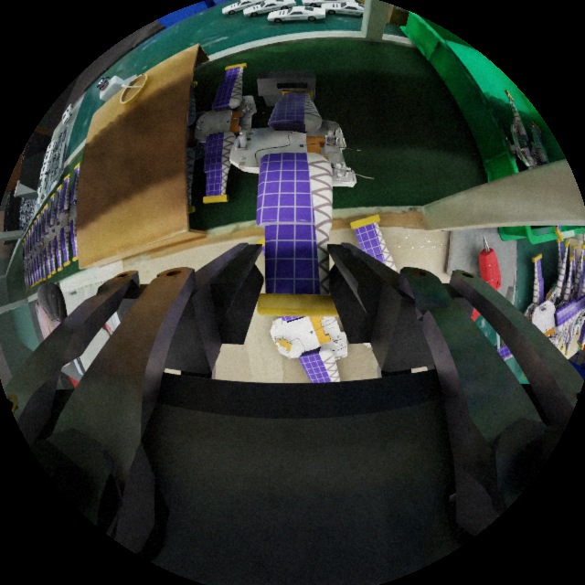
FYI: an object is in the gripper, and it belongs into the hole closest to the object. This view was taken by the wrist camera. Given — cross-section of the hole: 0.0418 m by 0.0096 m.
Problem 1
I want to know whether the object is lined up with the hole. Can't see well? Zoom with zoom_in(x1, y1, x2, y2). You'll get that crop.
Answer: zoom_in(250, 70, 350, 170)
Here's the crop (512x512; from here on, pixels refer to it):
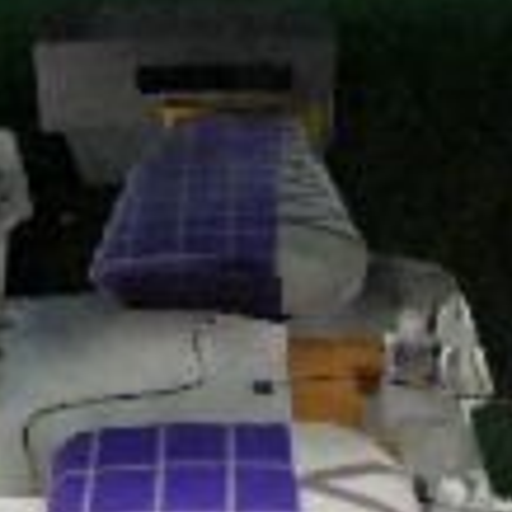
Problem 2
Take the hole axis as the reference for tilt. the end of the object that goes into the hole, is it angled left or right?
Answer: right
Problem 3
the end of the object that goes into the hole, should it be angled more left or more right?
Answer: left
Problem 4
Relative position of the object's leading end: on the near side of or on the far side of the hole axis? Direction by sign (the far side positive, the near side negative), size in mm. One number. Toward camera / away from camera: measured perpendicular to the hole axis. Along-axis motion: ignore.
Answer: 7.0
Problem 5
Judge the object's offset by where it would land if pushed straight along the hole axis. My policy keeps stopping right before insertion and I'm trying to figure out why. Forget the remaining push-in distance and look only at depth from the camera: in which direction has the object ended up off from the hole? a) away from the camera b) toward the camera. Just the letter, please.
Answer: a
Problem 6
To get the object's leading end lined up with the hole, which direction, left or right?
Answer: left
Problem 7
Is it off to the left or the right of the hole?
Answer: right
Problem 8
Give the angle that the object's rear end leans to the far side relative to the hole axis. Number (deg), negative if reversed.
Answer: -8
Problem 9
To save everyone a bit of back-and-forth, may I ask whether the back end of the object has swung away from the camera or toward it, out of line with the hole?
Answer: Toward
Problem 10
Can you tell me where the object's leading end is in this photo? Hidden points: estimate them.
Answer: (240, 111)
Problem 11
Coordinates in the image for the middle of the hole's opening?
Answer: (215, 77)
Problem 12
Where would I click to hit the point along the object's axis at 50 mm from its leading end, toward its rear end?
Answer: (242, 167)
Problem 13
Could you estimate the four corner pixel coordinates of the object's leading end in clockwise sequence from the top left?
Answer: (164, 96), (318, 103), (316, 128), (163, 121)
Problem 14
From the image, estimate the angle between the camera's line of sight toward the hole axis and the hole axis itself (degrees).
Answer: 23 degrees
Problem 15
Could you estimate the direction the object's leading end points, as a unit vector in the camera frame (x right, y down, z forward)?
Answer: [0.01, -0.95, 0.31]
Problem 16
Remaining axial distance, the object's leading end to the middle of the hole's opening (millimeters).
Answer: Hard to tell at this size: roughly 0 to 26 mm. A closer look would settle it.
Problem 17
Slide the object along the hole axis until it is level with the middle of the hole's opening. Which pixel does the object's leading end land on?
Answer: (236, 94)
